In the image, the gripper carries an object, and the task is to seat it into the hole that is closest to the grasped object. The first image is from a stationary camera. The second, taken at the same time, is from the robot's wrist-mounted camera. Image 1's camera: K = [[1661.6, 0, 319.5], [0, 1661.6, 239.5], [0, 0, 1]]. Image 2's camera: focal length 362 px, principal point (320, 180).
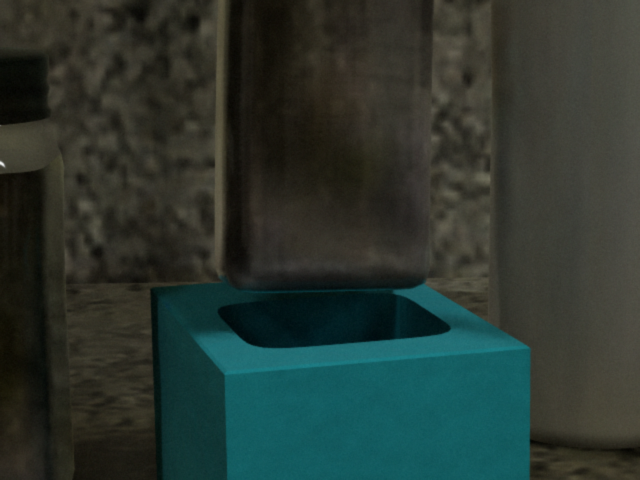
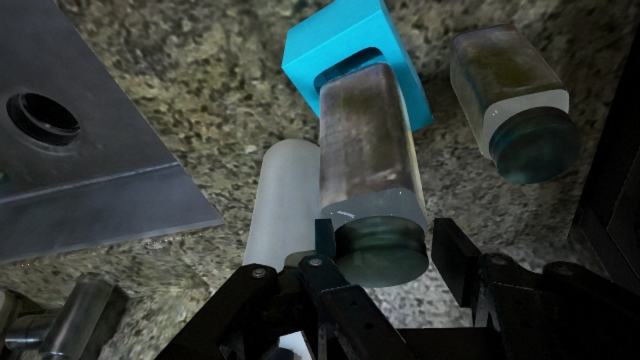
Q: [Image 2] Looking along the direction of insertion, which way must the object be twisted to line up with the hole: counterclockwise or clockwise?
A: counterclockwise
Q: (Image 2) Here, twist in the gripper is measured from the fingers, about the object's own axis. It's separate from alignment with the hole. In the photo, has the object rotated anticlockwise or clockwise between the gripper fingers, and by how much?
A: It has rotated 26° anticlockwise between the fingers.
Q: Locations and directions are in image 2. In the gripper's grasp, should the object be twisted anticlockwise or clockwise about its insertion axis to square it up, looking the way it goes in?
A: Clockwise
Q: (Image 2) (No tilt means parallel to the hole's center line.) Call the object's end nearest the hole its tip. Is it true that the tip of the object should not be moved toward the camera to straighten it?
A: Yes
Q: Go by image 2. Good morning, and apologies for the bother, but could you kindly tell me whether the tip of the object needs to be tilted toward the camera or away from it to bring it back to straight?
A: Away
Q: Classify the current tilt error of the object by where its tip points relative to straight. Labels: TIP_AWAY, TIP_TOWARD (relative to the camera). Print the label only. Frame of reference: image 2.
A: TIP_TOWARD
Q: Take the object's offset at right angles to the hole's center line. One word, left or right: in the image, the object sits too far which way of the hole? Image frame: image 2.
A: right
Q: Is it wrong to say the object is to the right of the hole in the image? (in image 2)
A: No
